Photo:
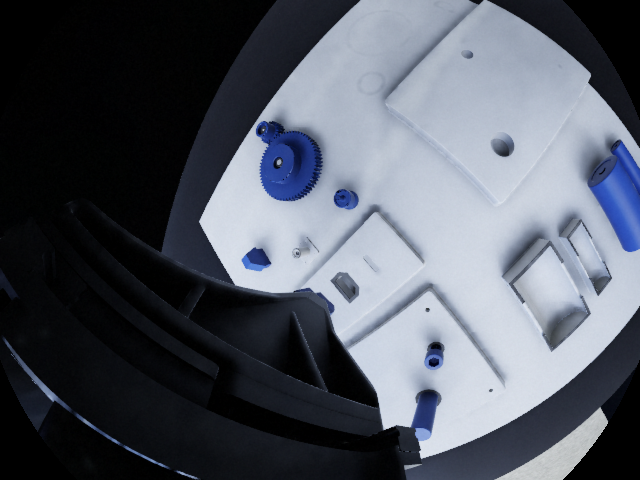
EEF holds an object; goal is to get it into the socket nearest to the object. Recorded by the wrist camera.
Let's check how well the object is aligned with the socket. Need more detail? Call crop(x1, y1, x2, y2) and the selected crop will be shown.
crop(280, 240, 380, 340)
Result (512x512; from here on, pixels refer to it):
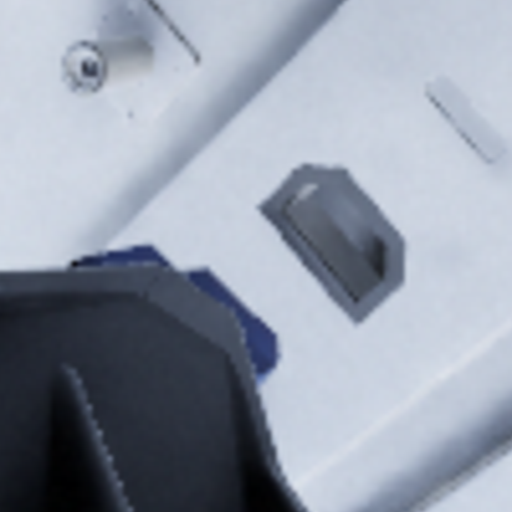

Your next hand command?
Swing the object's rear end 8 degrees toward the bottom of the picture, pivoting on its leading end. Move the object 2.3 mm toward the top of the picture. Then push it straight in.

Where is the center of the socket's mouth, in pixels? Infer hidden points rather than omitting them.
[338, 236]

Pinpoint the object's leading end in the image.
[224, 324]

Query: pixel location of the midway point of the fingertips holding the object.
[143, 332]

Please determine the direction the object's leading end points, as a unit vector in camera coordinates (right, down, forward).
[0.47, 0.06, 0.88]

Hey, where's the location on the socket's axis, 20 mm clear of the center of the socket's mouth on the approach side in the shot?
[278, 273]

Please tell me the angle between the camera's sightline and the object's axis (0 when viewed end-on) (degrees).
29 degrees

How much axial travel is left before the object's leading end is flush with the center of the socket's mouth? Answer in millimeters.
35.6 mm

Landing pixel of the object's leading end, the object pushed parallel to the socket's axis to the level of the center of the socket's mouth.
[339, 251]
